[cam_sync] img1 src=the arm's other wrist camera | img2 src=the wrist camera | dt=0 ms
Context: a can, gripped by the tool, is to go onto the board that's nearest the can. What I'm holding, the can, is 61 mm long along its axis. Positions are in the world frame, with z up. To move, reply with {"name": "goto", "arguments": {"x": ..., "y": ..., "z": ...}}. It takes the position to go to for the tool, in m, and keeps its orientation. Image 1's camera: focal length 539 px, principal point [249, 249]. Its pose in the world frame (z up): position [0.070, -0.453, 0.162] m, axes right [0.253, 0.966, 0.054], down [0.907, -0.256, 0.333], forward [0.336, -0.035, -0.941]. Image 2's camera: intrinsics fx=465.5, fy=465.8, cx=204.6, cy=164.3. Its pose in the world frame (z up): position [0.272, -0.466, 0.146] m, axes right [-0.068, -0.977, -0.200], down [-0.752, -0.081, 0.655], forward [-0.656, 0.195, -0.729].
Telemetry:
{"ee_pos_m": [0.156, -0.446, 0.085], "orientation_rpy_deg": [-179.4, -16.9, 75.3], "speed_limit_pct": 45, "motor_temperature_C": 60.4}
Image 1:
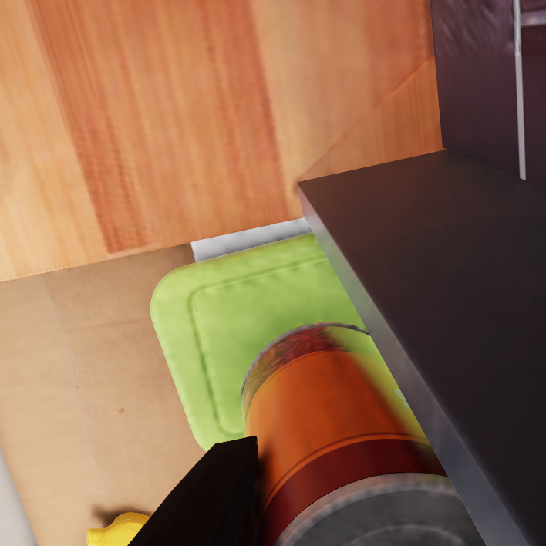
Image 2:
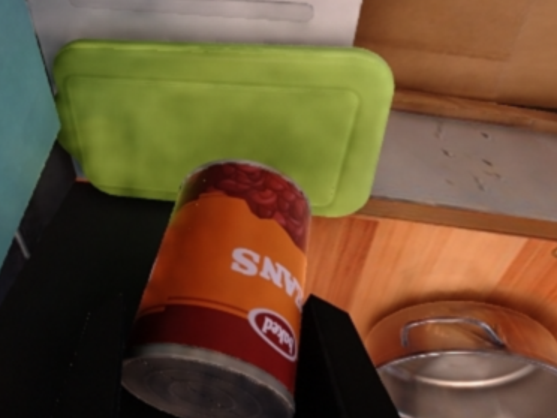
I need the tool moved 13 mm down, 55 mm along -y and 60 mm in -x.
{"name": "goto", "arguments": {"x": 0.096, "y": -0.501, "z": 0.072}}
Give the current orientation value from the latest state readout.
[-179.4, -16.9, 75.3]
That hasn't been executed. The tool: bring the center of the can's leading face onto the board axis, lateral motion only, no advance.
{"name": "goto", "arguments": {"x": 0.158, "y": -0.426, "z": 0.085}}
